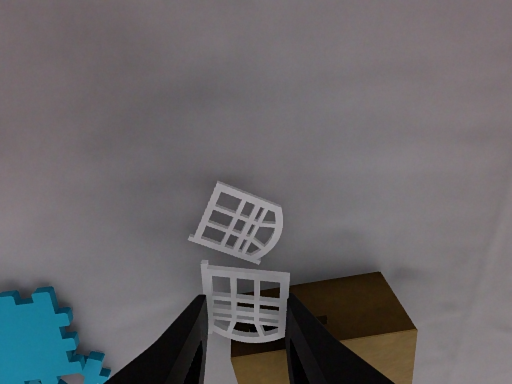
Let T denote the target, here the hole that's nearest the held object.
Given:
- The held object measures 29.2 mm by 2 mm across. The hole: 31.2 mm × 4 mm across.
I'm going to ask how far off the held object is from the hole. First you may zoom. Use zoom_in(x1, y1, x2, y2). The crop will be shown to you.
zoom_in(120, 84, 420, 384)
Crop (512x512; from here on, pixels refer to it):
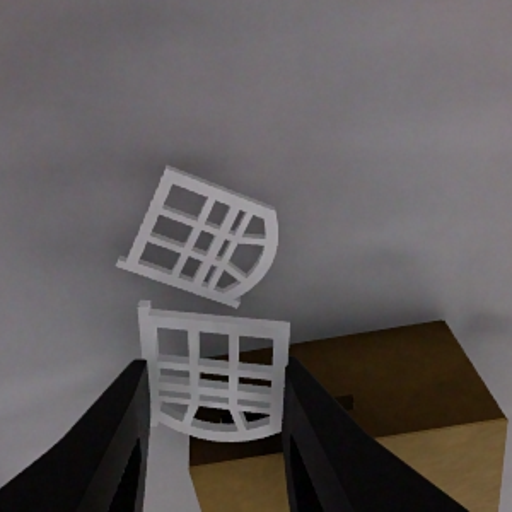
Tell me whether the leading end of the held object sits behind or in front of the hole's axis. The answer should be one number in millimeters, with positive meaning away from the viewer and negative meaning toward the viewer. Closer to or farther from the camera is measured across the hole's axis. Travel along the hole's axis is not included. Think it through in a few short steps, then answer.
Leading end at x=215, y=437, hole at x=286, y=412
Gap along the axis ≈ 2.9 mm
Pushed straight in, it lands at x=217, y=445
Its miss has a component of 16.7 px toward the viewer
Scale that way ≈ 3.82 px/mm
Offset = 16.7 / 3.82 = 4.4 mm
Answer: -4.4
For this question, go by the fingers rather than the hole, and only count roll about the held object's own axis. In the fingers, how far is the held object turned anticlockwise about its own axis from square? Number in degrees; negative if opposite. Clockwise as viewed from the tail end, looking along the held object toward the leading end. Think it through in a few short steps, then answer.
Across its leading end, its midline runs from x=181, y=432 to x=249, y=441
Square in the fingers, that would run from x=180, y=437 to x=249, y=436
So it's rolled about 10° clockwise
Answer: -10
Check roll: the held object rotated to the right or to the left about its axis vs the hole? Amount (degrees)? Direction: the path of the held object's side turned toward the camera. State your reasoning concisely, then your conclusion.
Across its leading end, its midline runs from x=181, y=432 to x=249, y=441
Matched to the hole, that would run from x=180, y=438 to x=249, y=435
So it's rolled about 11° to the left
Answer: 11 degrees left
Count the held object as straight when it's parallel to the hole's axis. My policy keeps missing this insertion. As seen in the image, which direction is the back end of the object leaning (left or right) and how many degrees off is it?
Right, 10 degrees
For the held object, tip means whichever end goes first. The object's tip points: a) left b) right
a
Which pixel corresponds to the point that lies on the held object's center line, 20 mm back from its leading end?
x=214, y=367
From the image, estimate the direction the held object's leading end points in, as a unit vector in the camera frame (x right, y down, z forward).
[0.00, 0.91, 0.42]
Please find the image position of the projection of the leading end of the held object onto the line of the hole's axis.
x=285, y=403
